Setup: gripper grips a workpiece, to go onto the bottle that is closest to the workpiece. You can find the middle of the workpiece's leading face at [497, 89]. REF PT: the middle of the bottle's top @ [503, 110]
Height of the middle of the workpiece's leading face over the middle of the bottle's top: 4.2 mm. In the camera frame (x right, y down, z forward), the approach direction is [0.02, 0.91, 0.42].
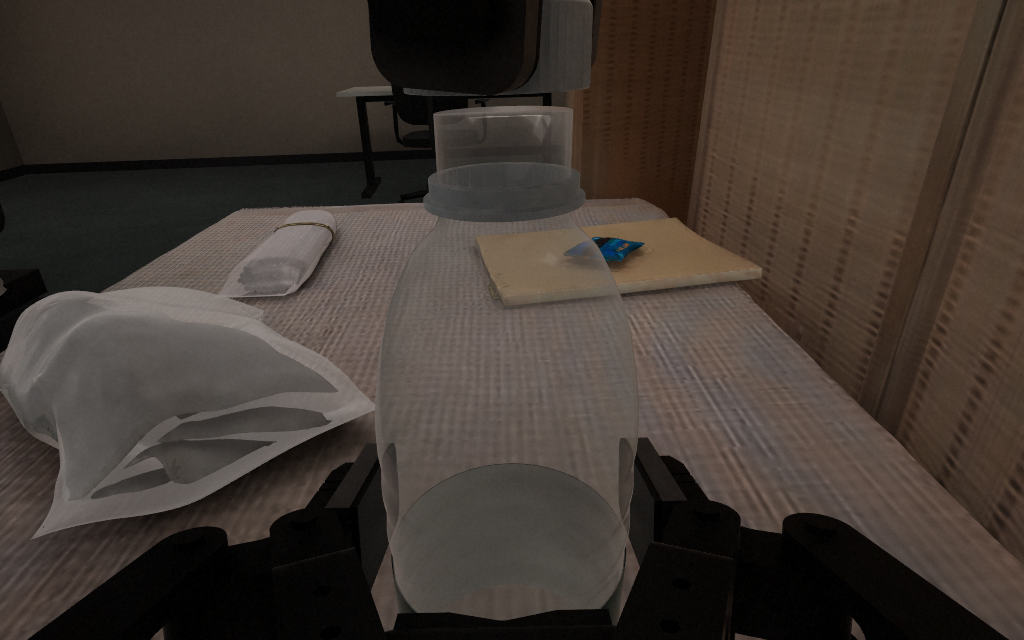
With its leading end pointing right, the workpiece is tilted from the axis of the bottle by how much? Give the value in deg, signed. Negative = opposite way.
0.3
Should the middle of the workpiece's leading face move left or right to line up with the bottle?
Right
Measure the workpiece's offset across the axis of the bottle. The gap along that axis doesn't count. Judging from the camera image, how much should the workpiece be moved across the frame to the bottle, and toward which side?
1.0 mm toward the right
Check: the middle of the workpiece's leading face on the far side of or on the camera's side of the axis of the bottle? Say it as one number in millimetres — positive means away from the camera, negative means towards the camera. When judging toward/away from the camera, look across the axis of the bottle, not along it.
-10.1
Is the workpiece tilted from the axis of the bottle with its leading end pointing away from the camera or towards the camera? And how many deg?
0.3 degrees towards
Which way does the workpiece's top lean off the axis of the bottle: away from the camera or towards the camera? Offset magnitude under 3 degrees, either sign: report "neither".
neither
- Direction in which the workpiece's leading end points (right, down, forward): [0.03, 0.91, 0.42]
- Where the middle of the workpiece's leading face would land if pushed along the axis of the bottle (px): [497, 116]
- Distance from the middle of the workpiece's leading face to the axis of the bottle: 10.1 mm
